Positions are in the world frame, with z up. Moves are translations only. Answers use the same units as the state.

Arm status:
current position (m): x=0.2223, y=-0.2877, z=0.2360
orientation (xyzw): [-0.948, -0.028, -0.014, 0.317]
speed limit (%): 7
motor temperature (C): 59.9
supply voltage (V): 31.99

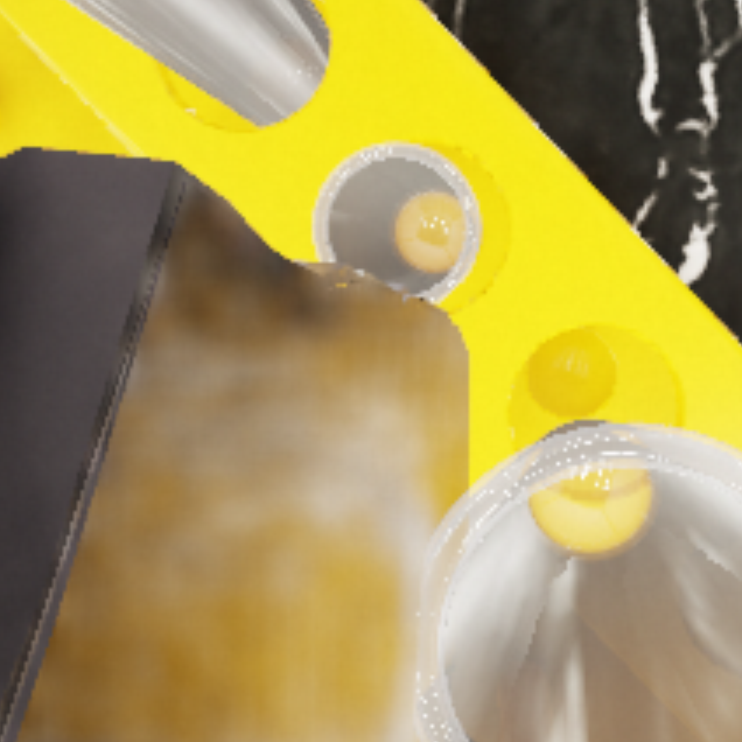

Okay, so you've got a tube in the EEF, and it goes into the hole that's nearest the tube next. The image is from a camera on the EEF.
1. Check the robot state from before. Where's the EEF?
x=0.2223, y=-0.2877, z=0.2360
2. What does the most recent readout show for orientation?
[-0.948, -0.028, -0.014, 0.317]
